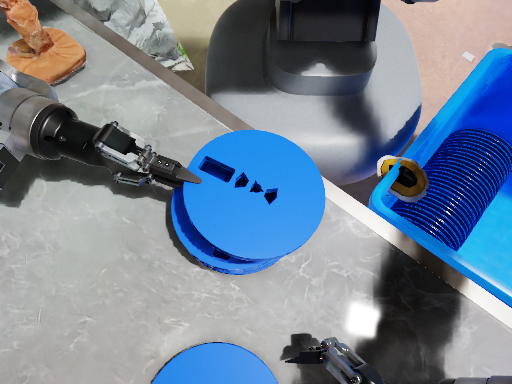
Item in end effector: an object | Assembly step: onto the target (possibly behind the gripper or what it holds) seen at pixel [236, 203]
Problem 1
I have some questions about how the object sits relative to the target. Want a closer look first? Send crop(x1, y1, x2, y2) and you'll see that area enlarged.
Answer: crop(100, 50, 390, 340)
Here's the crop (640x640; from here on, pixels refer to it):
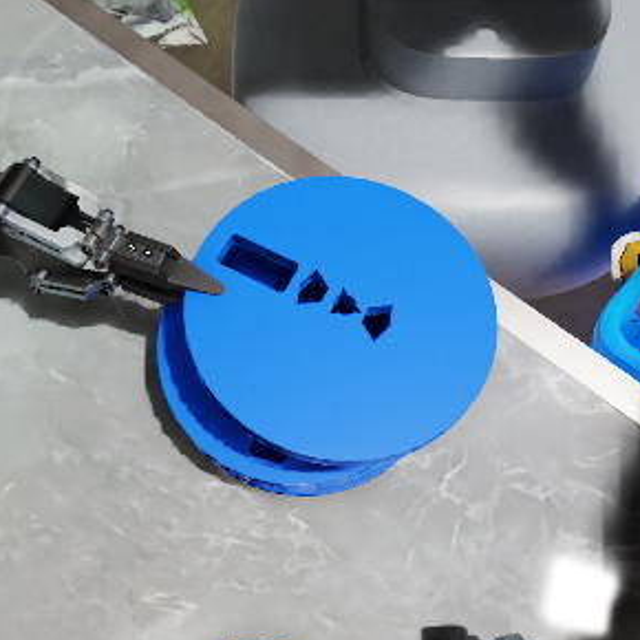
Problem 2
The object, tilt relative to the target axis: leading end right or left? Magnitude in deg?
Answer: Left, 7°
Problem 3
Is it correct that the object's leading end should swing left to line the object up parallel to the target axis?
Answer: No
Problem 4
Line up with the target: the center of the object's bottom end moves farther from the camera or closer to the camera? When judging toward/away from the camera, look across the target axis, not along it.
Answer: Closer
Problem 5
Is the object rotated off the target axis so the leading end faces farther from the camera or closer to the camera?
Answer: Closer
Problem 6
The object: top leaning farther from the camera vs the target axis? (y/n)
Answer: Yes
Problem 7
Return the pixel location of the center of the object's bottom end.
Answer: [342, 313]
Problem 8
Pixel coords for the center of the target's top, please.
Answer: [301, 338]
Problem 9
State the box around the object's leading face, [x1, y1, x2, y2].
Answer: [186, 187, 491, 466]
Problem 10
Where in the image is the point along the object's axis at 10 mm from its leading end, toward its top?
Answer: [344, 305]
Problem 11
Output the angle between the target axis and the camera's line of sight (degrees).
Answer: 18°
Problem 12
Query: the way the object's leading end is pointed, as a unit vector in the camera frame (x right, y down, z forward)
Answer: [-0.13, 0.44, 0.89]
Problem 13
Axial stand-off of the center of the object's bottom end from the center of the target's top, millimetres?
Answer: Hard to tell from this far: roughly 4 to 49 mm. A closer look would help.
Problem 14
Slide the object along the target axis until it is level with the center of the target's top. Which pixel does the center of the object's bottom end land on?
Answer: [341, 331]
